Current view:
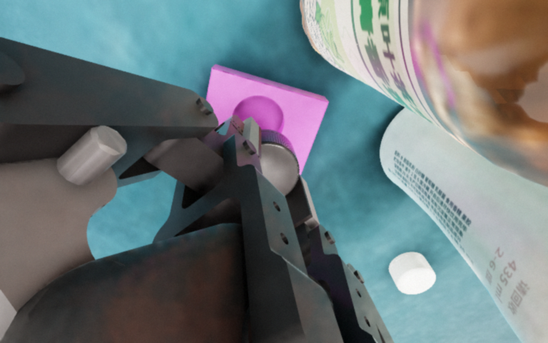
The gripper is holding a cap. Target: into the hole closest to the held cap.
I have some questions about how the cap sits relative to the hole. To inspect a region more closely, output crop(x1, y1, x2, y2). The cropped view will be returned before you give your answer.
crop(180, 70, 310, 200)
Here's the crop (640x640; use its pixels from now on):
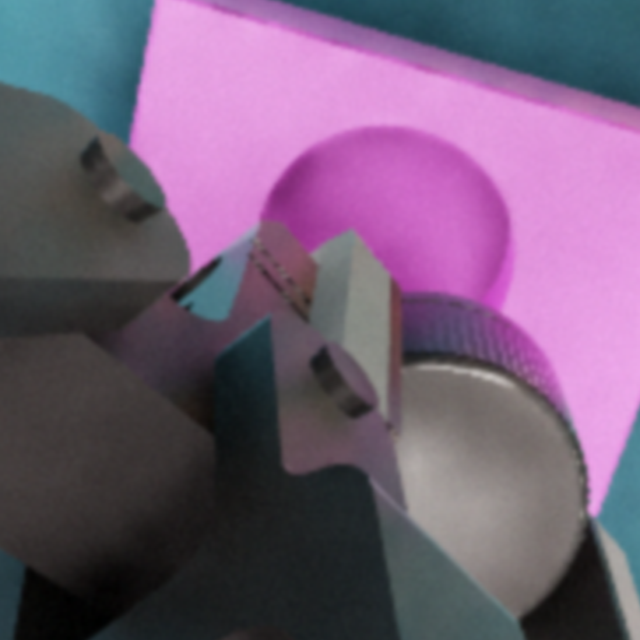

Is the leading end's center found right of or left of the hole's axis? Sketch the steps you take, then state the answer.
Leading end at [418, 434], hole at [386, 255]
Gap along the axis ≈ 36.2 mm
Pushed straight in, it lands at [415, 305]
Its miss has a component of 29.3 px right
Scale that way ≈ 8.24 px/mm
Offset = 29.3 / 8.24 = 3.6 mm
So: right

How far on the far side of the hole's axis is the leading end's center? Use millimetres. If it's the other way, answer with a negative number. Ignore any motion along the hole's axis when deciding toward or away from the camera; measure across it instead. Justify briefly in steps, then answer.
Leading end at [418, 434], hole at [386, 255]
Gap along the axis ≈ 36.2 mm
Pushed straight in, it lands at [415, 305]
Its miss has a component of 49.4 px away from the camera
Scale that way ≈ 7.85 px/mm
Offset = 49.4 / 7.85 = 6.3 mm
So: 6.3
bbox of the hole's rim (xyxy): [256, 125, 515, 374]
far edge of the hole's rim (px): [386, 374]
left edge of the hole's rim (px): [256, 254]
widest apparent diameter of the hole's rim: 259 px
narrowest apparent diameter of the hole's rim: 247 px
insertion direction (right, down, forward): [-0.04, -0.48, 0.88]
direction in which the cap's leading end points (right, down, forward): [-0.07, -0.45, 0.89]
